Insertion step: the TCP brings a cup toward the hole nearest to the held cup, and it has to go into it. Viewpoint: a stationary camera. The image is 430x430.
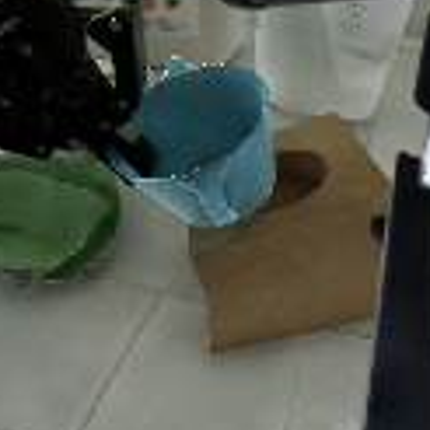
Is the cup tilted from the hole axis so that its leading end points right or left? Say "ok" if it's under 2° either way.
right
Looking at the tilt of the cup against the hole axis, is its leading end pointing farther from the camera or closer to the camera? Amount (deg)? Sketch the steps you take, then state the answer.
If it were straight, the cup would be seen about 63° from end-on
It's seen about 46° from end-on
Its back end leans 63 - 46 = 17° closer to the camera, so its leading end points farther from the camera
Answer: farther, 17°
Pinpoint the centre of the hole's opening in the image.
(271,179)
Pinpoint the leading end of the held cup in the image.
(227,186)
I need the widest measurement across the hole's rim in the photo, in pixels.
119 px
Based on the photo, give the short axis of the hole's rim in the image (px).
56 px
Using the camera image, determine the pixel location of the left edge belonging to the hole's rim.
(213,200)
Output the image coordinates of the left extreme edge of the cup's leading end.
(178,208)
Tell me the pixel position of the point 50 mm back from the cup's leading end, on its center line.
(196,134)
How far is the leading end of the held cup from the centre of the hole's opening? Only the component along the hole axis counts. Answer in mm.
Hard to tell at this size: about 0 to 30 mm. A closer look would settle it.
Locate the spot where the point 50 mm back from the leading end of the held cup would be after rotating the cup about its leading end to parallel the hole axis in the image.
(202,119)
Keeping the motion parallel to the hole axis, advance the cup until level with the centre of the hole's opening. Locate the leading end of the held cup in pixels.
(231,198)
